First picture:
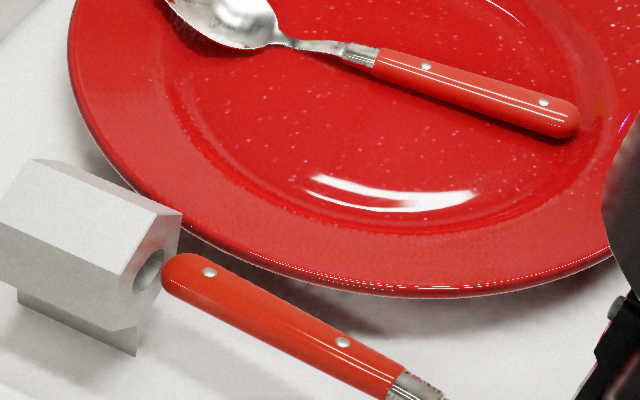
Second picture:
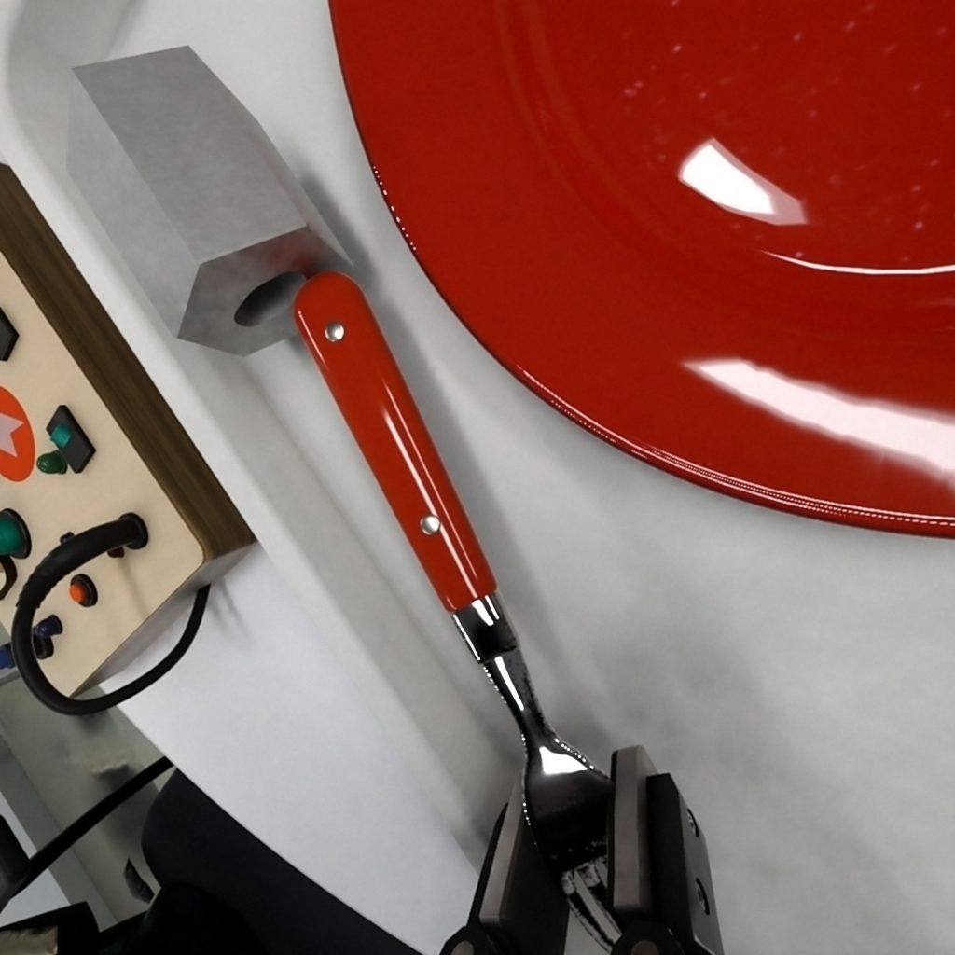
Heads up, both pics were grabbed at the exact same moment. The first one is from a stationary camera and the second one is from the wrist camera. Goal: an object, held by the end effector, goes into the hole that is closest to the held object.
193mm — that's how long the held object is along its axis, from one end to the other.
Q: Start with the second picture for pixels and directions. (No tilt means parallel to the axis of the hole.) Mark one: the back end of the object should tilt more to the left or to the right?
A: right
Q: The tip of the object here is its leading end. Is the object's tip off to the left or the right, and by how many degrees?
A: The right, 7°
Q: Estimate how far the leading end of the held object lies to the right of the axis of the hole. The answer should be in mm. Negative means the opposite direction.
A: +12.0
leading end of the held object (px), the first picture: (165, 264)
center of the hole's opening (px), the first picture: (148, 271)
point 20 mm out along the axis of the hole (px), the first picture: (203, 296)
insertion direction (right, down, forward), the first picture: [-0.90, -0.38, 0.23]
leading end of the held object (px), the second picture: (315, 278)
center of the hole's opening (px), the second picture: (271, 300)
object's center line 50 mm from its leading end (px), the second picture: (403, 459)
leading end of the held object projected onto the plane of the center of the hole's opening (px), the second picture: (314, 277)
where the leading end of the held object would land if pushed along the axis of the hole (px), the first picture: (164, 264)
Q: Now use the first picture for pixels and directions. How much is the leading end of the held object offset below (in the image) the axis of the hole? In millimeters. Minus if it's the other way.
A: -4.3
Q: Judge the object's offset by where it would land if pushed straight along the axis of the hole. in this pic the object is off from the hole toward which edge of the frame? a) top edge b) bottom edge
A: a
